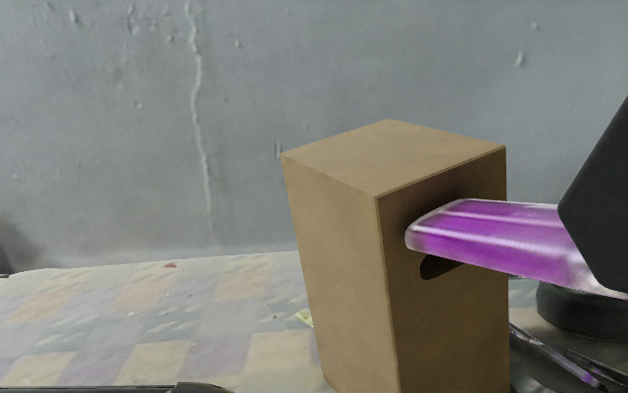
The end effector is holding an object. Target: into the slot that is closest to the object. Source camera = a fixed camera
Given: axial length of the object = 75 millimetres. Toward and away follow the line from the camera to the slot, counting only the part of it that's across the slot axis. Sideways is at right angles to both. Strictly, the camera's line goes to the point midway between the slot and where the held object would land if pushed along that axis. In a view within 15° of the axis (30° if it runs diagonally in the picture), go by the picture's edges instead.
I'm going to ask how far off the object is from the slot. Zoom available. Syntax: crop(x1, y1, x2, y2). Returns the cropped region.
crop(290, 90, 580, 380)
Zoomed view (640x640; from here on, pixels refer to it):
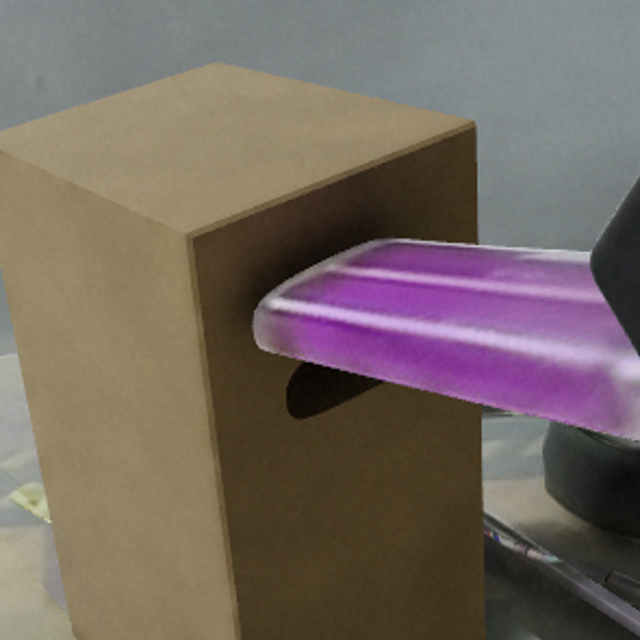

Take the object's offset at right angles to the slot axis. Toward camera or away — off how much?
14.9 mm toward the camera.

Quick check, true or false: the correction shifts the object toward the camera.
False

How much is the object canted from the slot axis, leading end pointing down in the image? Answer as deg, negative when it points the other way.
11

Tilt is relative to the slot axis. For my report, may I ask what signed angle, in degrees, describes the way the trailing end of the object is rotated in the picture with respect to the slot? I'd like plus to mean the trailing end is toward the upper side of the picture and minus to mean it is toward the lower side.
+11°

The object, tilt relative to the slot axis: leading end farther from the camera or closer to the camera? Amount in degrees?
7 degrees farther
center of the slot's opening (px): x=363, y=360
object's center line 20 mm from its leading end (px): x=466, y=311
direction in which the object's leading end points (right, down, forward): [-0.47, -0.05, 0.88]
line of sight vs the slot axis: 50 degrees
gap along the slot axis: 3.7 mm
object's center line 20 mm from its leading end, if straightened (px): x=466, y=354
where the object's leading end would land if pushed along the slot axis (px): x=305, y=282
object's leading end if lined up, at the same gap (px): x=385, y=370
